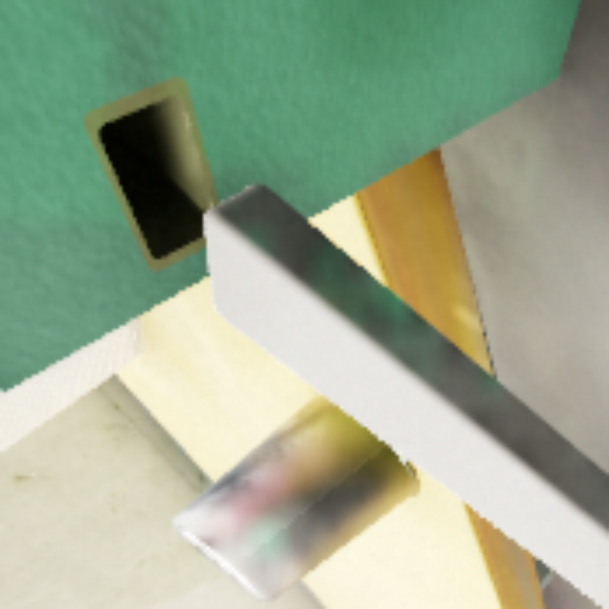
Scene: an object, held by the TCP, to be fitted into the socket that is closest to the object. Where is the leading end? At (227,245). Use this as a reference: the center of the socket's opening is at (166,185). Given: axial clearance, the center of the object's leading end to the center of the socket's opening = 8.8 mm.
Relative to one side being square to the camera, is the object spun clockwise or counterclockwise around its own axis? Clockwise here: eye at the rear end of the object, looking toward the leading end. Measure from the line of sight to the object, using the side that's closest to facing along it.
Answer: Clockwise

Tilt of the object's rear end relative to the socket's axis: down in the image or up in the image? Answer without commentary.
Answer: Up

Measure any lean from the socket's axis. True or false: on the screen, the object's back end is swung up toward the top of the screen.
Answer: True

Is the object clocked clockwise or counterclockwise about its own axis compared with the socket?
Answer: Clockwise

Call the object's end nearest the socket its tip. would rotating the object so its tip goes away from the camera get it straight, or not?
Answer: yes

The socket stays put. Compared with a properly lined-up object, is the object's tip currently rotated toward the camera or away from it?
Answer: The tip is rotated 3° toward the camera.

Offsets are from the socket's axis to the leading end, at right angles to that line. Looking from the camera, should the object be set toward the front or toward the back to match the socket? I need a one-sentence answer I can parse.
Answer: It should be set toward the back.

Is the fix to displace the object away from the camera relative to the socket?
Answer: Yes

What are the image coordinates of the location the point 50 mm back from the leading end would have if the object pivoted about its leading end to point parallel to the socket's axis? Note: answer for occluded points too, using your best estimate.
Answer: (565,560)

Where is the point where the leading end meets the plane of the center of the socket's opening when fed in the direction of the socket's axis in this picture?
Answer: (155,178)

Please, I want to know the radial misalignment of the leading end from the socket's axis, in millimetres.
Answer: 1.6 mm
